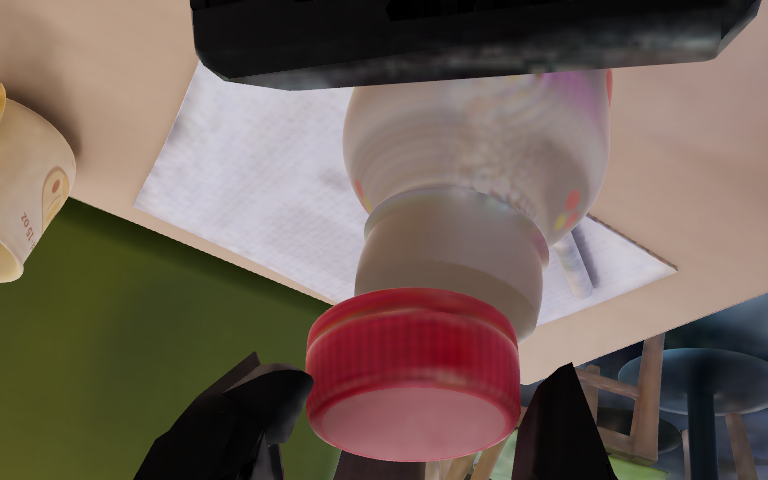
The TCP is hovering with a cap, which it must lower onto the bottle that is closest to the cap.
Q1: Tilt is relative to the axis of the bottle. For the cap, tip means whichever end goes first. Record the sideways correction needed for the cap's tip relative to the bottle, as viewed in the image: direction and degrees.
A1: Right, 11°

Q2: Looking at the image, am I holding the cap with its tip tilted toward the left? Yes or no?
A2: Yes

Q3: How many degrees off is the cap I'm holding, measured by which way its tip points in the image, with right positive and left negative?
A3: -11°

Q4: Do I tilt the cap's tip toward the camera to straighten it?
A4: Yes.

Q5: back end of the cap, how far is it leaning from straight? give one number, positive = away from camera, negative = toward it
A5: -4°

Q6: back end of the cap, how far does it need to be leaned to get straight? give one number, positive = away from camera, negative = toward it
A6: +4°

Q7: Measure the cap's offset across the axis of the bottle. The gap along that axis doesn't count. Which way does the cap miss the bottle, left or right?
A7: left

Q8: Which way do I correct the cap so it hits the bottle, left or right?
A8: right

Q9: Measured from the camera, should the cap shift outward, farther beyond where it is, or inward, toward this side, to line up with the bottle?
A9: Inward

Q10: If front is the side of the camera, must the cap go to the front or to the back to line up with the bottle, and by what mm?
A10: To the front, 2.0 mm.

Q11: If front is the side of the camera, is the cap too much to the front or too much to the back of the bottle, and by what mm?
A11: Too much to the back, 2.0 mm.
